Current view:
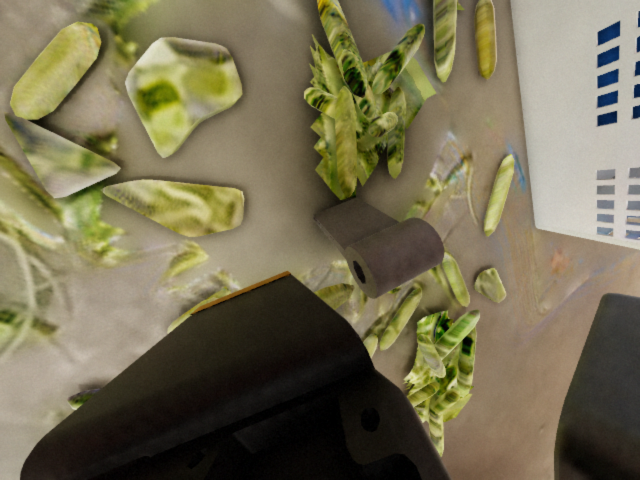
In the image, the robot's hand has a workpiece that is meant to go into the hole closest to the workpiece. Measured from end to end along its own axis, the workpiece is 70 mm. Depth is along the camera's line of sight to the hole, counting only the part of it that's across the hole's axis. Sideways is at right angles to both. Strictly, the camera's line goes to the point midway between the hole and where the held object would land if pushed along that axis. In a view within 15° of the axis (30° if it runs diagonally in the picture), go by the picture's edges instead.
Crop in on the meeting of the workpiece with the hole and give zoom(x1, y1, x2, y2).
zoom(300, 240, 400, 340)
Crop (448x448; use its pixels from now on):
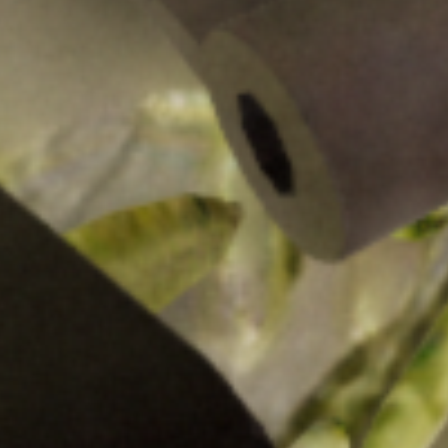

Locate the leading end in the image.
(241, 209)

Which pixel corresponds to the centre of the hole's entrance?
(265, 144)

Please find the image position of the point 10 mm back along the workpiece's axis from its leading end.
(165, 245)

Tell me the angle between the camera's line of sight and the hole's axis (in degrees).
72

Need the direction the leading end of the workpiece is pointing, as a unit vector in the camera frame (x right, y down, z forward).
[0.91, -0.40, 0.12]

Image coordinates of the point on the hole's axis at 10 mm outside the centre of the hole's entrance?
(192, 180)

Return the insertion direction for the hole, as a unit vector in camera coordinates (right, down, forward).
[0.90, -0.39, 0.20]

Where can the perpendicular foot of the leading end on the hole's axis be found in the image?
(221, 166)

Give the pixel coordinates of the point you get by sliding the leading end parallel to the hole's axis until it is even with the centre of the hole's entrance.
(286, 186)

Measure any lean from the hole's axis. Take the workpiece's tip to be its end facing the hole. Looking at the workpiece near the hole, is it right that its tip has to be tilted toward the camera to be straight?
No

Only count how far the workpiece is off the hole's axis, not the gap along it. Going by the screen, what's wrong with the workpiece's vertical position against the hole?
It's low
